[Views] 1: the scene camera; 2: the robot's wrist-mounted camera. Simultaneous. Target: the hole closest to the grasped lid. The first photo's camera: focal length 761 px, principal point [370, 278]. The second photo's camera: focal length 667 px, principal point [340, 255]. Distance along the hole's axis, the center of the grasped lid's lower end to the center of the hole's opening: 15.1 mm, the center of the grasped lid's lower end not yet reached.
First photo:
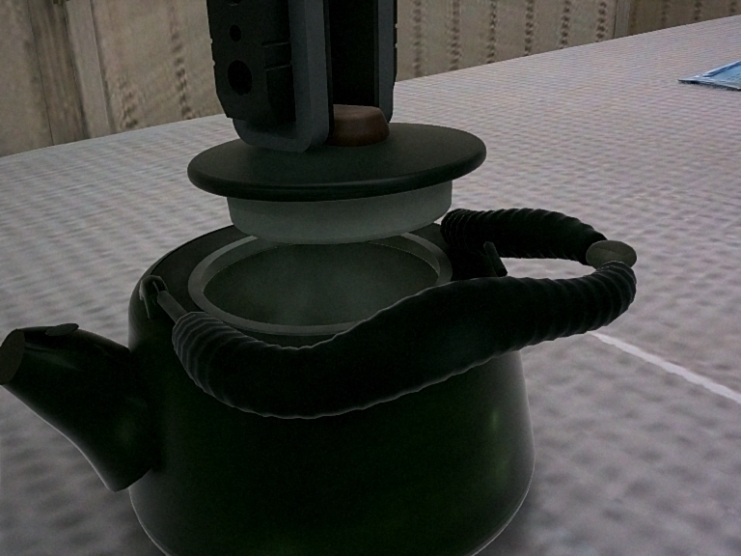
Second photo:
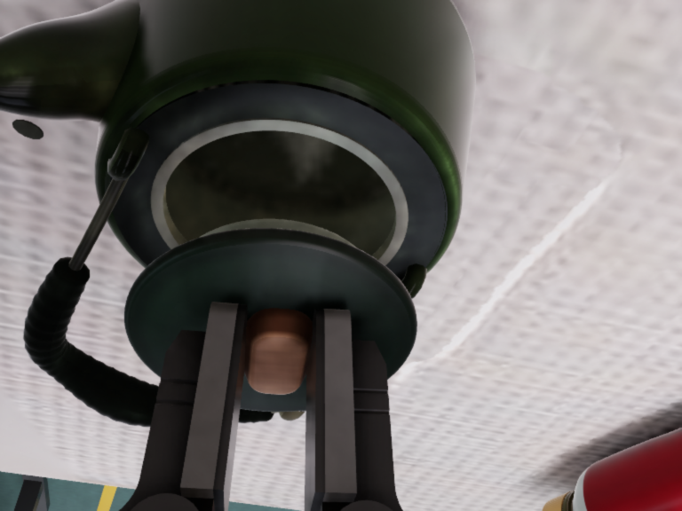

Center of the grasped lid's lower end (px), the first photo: [341, 210]
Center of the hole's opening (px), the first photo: [320, 268]
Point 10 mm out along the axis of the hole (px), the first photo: [318, 227]
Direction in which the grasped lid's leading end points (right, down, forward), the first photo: [0.06, 0.93, 0.36]
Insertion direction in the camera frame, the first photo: [0.04, 0.91, 0.42]
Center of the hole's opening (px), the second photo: [280, 222]
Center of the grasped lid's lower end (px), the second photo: [275, 291]
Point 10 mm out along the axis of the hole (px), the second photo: [276, 255]
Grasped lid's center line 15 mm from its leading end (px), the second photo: [272, 346]
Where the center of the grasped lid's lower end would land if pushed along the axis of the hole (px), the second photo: [281, 241]
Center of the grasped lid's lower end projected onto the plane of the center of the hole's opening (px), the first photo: [345, 274]

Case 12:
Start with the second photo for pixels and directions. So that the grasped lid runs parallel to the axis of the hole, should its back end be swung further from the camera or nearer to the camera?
Further

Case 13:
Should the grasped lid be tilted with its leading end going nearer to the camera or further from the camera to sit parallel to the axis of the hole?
Nearer

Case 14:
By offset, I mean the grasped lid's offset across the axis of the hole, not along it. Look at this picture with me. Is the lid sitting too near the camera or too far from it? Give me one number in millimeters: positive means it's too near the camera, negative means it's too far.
-6.6 mm

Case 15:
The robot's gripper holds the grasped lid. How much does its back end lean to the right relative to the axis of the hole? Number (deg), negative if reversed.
2

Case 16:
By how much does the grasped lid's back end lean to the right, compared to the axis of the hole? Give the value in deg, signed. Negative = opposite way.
2

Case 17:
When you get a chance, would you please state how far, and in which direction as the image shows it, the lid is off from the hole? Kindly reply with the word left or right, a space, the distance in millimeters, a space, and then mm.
right 0.7 mm

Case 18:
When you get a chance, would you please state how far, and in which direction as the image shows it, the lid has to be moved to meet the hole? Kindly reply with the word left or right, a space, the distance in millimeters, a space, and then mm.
left 0.7 mm

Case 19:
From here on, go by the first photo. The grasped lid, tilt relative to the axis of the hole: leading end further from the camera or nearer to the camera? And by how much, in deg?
Nearer, 4 degrees
